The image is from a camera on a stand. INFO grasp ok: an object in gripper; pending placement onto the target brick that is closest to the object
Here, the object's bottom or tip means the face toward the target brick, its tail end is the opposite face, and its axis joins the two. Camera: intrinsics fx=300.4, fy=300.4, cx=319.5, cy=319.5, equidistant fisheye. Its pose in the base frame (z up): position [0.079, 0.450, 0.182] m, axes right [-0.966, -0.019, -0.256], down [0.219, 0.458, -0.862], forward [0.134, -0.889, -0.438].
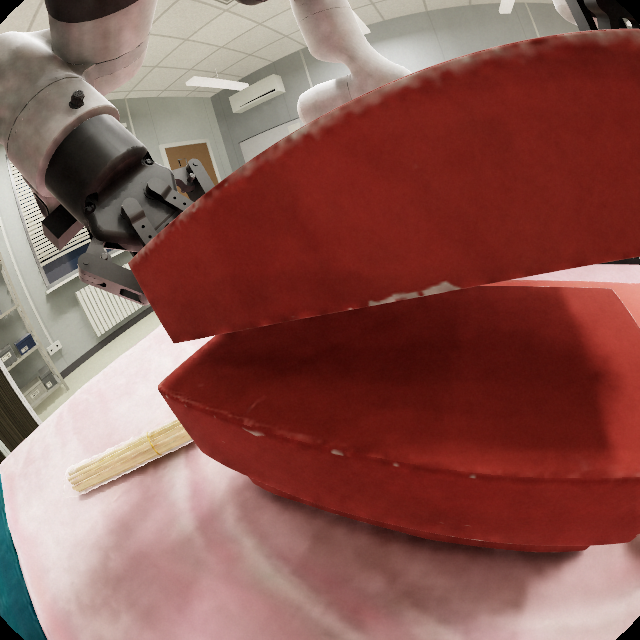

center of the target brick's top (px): (397, 340)
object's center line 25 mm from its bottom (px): (377, 198)
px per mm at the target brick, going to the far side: 1.2
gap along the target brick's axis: 34.9 mm
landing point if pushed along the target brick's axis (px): (408, 317)
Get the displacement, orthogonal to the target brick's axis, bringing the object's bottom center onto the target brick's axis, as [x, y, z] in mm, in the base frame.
[9.7, 18.6, 0.0]
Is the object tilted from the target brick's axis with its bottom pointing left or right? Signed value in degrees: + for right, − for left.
10
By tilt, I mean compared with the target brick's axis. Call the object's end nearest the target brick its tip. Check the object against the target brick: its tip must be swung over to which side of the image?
Left
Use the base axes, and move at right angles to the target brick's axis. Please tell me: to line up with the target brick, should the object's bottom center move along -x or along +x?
+x
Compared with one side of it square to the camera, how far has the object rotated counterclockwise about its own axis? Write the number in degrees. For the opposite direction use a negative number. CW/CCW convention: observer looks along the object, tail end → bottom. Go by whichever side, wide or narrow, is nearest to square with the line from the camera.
-19
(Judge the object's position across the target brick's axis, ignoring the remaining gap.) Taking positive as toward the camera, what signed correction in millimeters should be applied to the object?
+19.9 mm
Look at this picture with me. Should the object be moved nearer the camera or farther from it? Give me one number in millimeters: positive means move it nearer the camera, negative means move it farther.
+19.9 mm
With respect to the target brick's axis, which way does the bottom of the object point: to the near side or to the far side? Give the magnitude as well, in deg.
3° to the near side
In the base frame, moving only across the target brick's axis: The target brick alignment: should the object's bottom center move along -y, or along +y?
+y
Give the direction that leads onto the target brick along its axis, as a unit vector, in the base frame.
[0.00, 0.00, -1.00]
